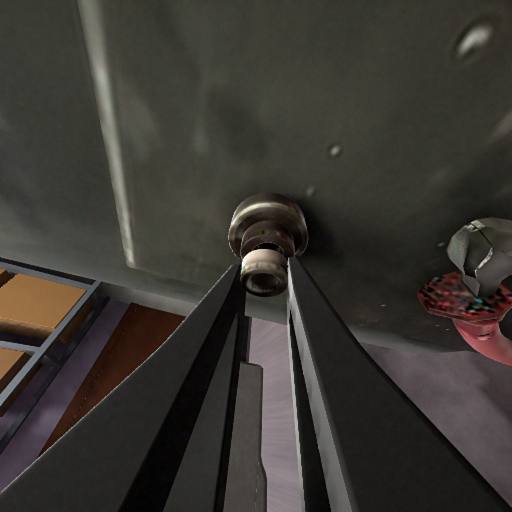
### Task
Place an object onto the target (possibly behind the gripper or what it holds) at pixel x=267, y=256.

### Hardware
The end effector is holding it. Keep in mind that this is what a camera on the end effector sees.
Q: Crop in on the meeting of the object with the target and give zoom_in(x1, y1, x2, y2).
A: zoom_in(220, 200, 330, 310)
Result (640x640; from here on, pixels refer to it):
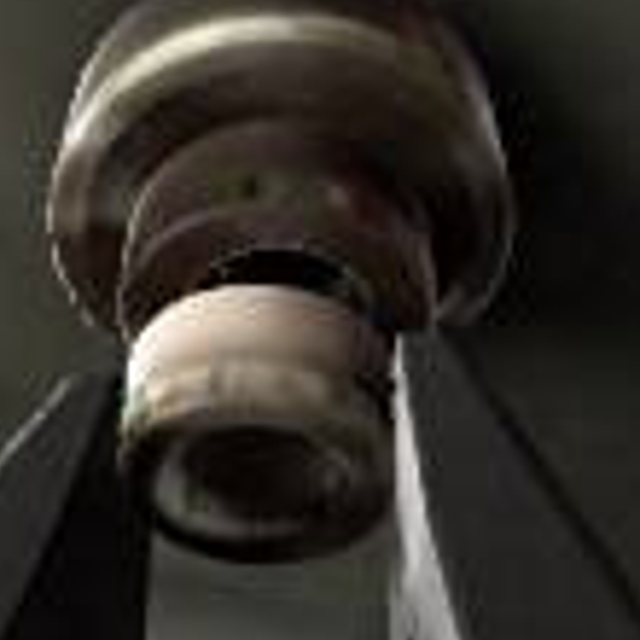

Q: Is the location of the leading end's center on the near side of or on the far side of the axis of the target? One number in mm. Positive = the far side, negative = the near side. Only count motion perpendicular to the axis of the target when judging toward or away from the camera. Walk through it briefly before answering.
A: Leading end at [263, 373], target at [275, 328]
Gap along the axis ≈ 0.9 mm
Pushed straight on, it lands at [263, 362]
Its miss has a component of 33.9 px to the far side
Scale that way ≈ 11.56 px/mm
Offset = 33.9 / 11.56 = 2.9 mm
=> 2.9

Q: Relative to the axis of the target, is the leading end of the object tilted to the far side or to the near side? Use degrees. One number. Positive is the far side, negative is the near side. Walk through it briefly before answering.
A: If it were straight, the object would be seen about 47° from end-on
It's seen about 47° from end-on
Its back end leans 47 - 47 = 0°
=> 0

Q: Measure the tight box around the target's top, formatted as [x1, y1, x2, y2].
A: [117, 202, 439, 429]

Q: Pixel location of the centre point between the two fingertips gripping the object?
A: [263, 423]

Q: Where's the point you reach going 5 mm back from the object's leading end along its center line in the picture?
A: [260, 437]

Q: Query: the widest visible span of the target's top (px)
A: 322 px

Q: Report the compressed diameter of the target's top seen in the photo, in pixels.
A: 226 px

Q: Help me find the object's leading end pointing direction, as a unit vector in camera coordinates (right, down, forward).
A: [0.07, -0.70, 0.71]
